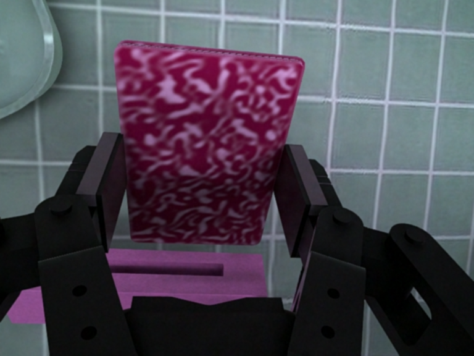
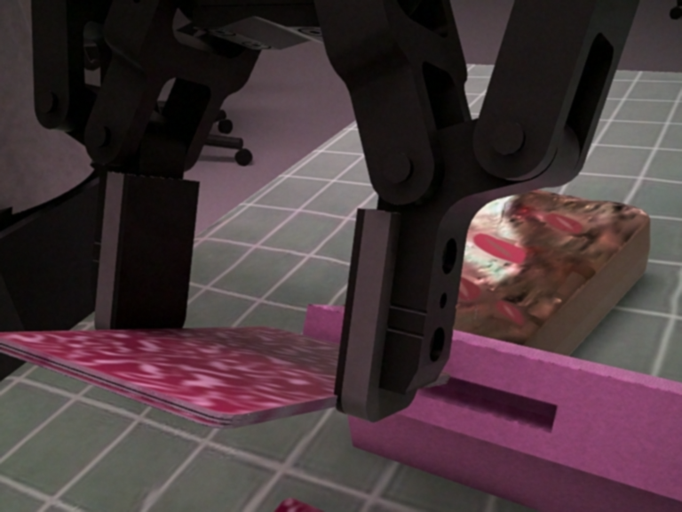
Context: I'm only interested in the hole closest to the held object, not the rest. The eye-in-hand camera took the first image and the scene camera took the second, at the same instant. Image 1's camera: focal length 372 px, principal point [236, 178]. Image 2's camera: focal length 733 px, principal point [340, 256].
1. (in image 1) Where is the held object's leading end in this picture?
[196, 242]

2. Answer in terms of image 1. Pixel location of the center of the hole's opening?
[163, 268]

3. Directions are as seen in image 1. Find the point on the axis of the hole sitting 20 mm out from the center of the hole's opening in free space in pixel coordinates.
[163, 243]

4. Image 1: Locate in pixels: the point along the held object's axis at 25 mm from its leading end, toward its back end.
[200, 203]

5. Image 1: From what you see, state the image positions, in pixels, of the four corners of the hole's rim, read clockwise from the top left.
[101, 259], [223, 263], [224, 276], [98, 272]

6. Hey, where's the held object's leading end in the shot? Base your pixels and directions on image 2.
[353, 352]

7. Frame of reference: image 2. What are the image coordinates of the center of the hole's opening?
[447, 389]

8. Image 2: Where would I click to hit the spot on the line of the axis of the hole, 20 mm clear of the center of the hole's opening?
[419, 394]

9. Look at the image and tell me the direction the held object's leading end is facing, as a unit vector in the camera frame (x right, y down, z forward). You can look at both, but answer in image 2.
[0.50, 0.07, 0.86]

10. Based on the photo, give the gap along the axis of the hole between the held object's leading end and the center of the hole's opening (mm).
32

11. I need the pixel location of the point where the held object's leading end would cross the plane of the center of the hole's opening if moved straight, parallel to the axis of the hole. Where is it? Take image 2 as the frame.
[406, 349]

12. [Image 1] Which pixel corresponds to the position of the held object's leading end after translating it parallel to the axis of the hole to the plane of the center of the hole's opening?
[192, 283]

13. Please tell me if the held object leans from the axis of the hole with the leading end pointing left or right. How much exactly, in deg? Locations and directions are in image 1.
1° right

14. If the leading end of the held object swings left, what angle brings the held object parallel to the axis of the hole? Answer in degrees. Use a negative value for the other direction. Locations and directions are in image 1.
1

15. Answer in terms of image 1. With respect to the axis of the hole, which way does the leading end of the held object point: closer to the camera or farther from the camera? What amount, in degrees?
1° closer

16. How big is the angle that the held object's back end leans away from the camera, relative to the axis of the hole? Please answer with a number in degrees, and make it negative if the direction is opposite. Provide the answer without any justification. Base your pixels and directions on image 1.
1

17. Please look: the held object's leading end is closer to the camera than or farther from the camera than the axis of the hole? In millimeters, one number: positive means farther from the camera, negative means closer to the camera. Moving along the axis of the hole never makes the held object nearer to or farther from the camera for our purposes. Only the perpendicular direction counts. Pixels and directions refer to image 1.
-9

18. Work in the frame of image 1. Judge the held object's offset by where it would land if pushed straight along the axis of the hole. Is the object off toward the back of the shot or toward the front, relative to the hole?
Toward the front
